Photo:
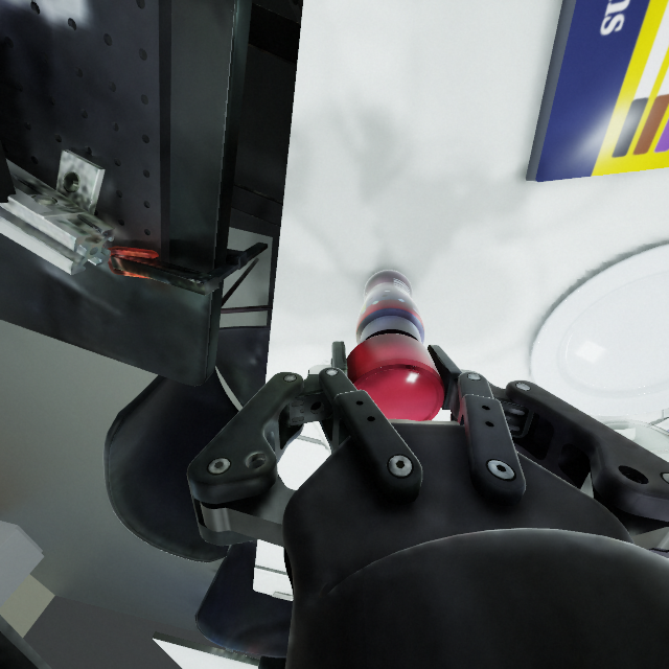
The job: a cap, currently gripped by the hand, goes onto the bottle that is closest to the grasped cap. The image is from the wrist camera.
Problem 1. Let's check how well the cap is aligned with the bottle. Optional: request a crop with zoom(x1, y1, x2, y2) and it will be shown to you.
zoom(310, 300, 460, 450)
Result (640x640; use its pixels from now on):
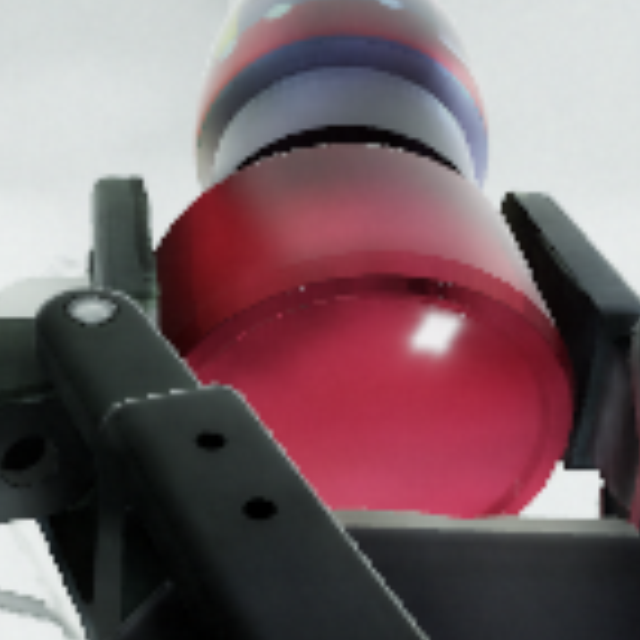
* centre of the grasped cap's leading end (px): (327, 301)
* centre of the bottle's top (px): (343, 244)
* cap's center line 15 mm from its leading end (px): (341, 373)
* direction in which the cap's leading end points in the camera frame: [0.04, -0.50, 0.87]
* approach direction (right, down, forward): [0.14, -0.52, 0.85]
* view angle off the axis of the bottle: 36°
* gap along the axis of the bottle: 17 mm
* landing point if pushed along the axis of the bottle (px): (323, 231)
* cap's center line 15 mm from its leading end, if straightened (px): (330, 374)

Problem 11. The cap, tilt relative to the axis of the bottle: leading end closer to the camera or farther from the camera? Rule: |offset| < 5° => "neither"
neither

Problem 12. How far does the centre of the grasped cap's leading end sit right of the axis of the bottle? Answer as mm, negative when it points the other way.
-3

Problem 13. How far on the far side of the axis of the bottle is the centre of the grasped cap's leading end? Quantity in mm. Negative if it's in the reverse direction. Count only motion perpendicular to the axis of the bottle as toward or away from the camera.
-3

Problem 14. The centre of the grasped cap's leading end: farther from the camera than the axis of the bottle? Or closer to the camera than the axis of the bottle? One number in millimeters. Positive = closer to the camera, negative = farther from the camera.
+3

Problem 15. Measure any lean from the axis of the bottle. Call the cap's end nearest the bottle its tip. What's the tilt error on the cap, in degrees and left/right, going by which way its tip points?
6° left

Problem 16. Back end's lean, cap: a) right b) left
a
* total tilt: 6°
